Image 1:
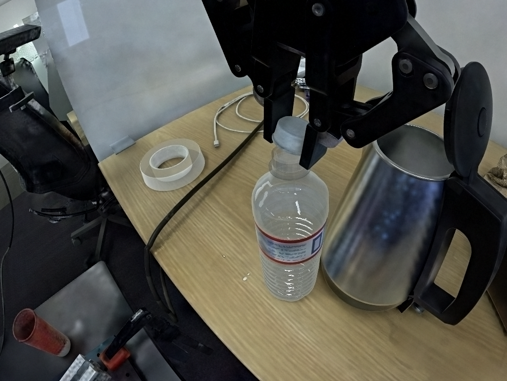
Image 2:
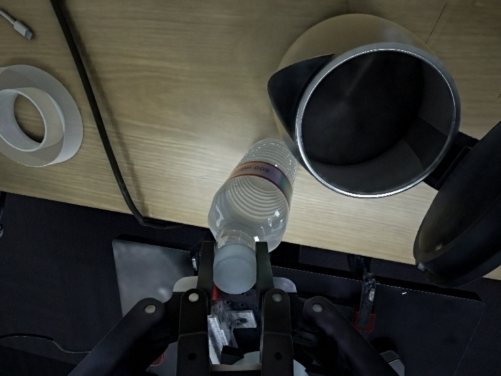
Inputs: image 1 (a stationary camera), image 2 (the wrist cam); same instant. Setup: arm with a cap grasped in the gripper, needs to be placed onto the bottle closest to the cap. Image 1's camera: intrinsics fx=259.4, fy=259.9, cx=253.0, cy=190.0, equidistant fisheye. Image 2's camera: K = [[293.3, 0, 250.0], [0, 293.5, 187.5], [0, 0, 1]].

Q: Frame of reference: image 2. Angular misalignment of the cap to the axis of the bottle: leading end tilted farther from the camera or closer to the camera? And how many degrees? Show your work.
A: Leading end at (235, 263)
10 mm back along its center line: (235, 272)
If it were straight, that would be at (231, 274)
The difference has a component of 3.1 px closer to the camera
At about 1.36 px/mm, that's 3.1 / 1.36 = 2.3 mm
Its tail end leans asin(2.3 / 10) = 13° that way, so its leading end points farther from the camera
So: 13° farther
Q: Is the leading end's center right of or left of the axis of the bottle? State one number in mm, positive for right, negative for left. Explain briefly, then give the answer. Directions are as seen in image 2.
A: Leading end at (235, 263), bottle at (233, 252)
Gap along the axis ≈ 10.3 mm
Pushed straight on, it lands at (239, 253)
Its miss has a component of 5.5 px right
Scale that way ≈ 1.57 px/mm
Offset = 5.5 / 1.57 = 3.5 mm
So: +3.5
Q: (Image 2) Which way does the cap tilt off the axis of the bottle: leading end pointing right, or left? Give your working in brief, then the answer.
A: Leading end at (235, 263)
10 mm back along its center line: (235, 272)
If it were straight, that would be at (231, 274)
The difference has a component of 3.0 px right
At about 1.74 px/mm, that's 3.0 / 1.74 = 1.7 mm
Its tail end leans asin(1.7 / 10) = 10° that way, so its leading end points left
So: left
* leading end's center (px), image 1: (293, 141)
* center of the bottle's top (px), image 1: (289, 152)
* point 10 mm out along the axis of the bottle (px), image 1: (289, 140)
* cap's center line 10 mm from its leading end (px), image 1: (297, 129)
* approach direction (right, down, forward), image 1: [0.11, 0.72, 0.69]
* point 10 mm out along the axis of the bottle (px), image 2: (229, 262)
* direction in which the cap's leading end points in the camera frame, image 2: [-0.05, -0.24, 0.97]
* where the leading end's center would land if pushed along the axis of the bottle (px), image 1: (293, 154)
